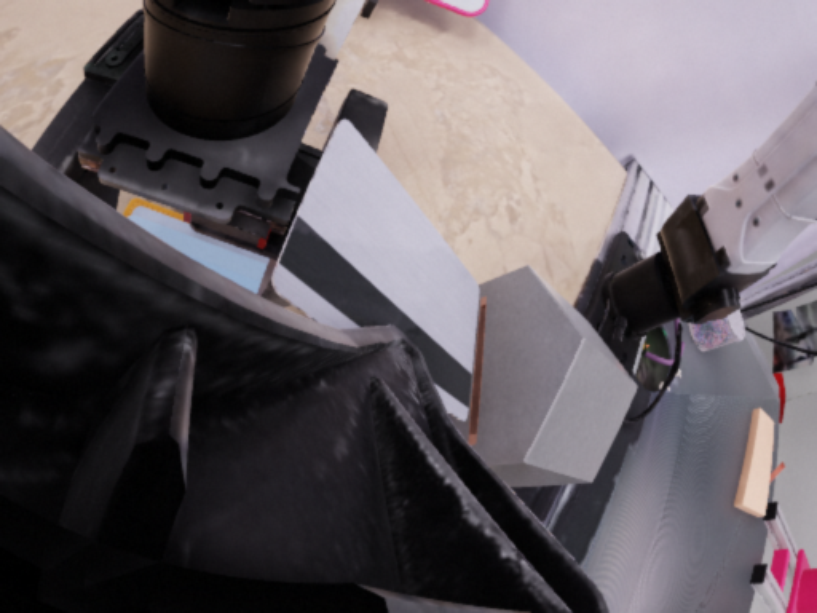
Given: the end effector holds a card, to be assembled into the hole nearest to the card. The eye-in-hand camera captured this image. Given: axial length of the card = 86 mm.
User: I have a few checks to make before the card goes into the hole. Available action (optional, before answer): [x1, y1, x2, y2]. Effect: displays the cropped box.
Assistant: [190, 120, 630, 560]
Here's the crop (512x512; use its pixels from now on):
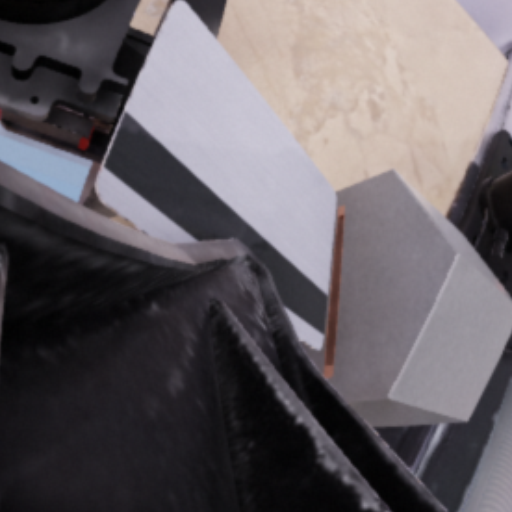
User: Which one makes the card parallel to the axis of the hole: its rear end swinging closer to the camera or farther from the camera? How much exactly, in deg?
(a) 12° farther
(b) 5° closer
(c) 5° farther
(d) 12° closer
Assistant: a
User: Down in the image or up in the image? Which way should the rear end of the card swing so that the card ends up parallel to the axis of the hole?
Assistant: Down
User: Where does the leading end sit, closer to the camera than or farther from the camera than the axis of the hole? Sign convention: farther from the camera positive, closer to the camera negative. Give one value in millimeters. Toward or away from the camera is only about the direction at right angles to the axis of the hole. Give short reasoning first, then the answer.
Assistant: Leading end at (329,267), hole at (335,286)
Gap along the axis ≈ 17.5 mm
Pushed straight in, it lands at (362,287)
Its miss has a component of 24.0 px closer to the camera
Scale that way ≈ 2.14 px/mm
Offset = 24.0 / 2.14 = 11.2 mm
Answer: -11.2
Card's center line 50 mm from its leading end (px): (240,177)
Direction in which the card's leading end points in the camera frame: [0.52, 0.49, 0.69]
